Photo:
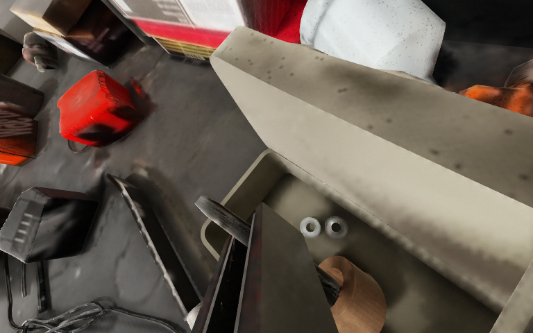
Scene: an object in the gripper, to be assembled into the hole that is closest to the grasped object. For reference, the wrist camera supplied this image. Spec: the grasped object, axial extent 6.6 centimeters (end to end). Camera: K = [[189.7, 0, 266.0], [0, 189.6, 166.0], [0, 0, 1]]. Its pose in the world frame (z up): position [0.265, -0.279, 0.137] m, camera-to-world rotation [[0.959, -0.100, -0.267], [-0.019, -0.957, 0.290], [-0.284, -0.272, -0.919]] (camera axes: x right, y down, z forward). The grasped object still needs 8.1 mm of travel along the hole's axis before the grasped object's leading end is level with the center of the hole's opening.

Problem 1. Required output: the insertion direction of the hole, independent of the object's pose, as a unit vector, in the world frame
[0.65, -0.57, -0.50]

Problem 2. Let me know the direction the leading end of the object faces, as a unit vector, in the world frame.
[0.65, -0.58, -0.50]

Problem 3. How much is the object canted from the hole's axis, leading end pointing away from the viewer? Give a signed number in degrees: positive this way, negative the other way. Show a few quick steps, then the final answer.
If it were straight, the object would be seen about 51° from end-on
It's seen about 51° from end-on
Its rear end leans 51 - 51 = 0°
Answer: 0

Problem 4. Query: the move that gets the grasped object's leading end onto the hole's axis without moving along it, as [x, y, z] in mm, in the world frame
[-4.3, 4.2, -10.2]

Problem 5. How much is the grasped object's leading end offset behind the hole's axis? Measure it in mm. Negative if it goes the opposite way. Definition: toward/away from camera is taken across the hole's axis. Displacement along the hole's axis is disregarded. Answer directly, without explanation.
-11.3

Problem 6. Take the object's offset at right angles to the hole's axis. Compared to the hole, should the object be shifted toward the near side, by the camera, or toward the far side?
Toward the far side, 11.3 mm.
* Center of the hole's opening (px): (329, 284)
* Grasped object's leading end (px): (327, 293)
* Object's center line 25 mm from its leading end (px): (282, 260)
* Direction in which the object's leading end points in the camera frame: [0.77, 0.62, 0.12]
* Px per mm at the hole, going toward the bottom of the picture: 2.2
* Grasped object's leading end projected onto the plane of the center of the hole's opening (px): (341, 303)
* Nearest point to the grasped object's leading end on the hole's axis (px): (316, 275)
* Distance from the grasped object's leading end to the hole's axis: 11.9 mm
